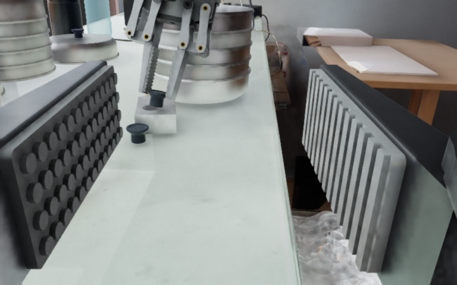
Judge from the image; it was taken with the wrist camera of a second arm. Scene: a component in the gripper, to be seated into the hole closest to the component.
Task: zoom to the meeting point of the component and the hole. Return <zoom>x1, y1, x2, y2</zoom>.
<zoom>110, 50, 210, 150</zoom>
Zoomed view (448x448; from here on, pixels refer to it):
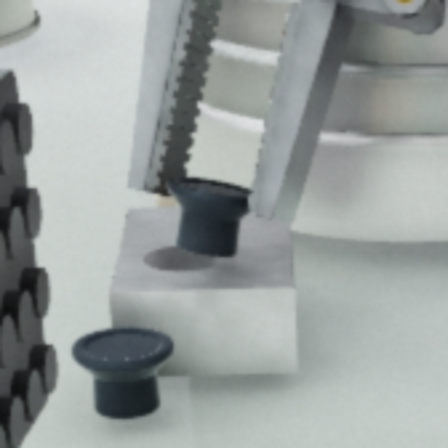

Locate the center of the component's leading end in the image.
(205, 249)

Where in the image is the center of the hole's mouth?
(183, 258)

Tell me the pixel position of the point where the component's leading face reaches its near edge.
(206, 256)

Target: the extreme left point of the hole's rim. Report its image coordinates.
(143, 259)

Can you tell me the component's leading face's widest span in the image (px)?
63 px

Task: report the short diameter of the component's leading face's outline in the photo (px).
12 px

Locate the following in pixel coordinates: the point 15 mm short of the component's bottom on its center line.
(214, 194)

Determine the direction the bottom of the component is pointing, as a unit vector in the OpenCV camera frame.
[-0.20, 0.95, 0.25]

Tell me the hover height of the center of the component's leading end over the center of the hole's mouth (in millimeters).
5.4 mm

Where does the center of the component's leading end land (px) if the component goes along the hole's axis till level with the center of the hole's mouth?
(206, 269)

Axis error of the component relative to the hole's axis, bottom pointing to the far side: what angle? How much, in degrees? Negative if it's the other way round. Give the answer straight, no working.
-8

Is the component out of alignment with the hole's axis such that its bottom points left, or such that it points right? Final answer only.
Left

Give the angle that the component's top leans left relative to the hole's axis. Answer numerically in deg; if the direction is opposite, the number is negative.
-12

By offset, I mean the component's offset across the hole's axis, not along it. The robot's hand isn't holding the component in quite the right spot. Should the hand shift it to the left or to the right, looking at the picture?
It should shift it to the left.

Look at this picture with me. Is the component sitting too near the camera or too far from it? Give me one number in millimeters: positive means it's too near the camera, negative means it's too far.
+9.5 mm

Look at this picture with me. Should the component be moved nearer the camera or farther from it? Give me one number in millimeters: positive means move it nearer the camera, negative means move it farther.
-9.5 mm
